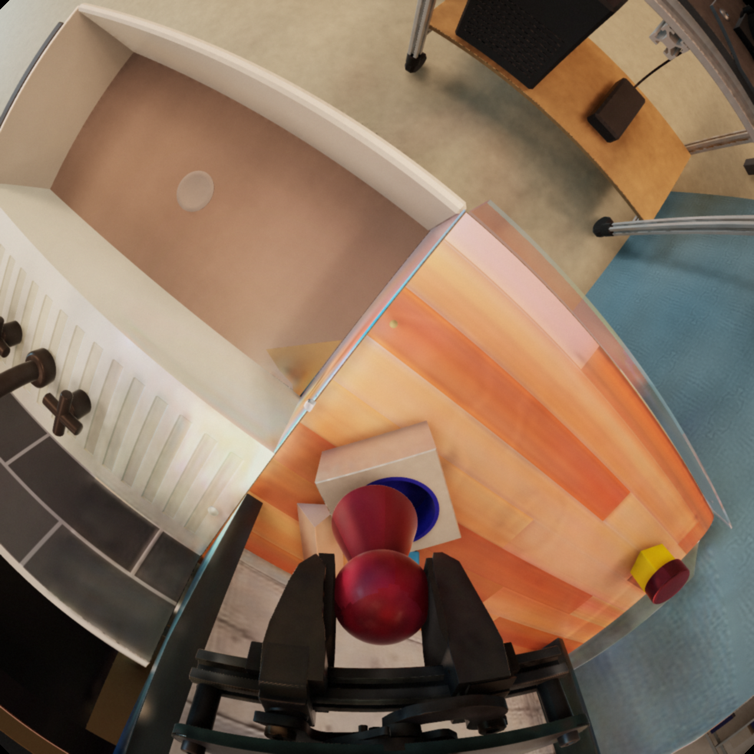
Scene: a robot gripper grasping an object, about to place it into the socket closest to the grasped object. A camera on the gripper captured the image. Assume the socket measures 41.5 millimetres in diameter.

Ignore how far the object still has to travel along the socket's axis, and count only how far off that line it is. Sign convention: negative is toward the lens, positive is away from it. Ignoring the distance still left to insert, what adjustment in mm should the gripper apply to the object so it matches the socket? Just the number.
8
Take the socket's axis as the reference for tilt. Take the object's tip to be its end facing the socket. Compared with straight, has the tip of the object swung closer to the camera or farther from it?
farther
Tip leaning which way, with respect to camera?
Away from the camera.
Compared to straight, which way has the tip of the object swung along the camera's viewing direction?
Away from the camera
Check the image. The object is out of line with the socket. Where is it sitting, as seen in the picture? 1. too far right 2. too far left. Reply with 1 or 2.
2
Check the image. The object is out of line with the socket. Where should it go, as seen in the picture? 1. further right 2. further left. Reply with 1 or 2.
1
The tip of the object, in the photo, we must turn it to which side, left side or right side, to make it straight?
right
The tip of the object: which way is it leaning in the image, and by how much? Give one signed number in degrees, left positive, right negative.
2°
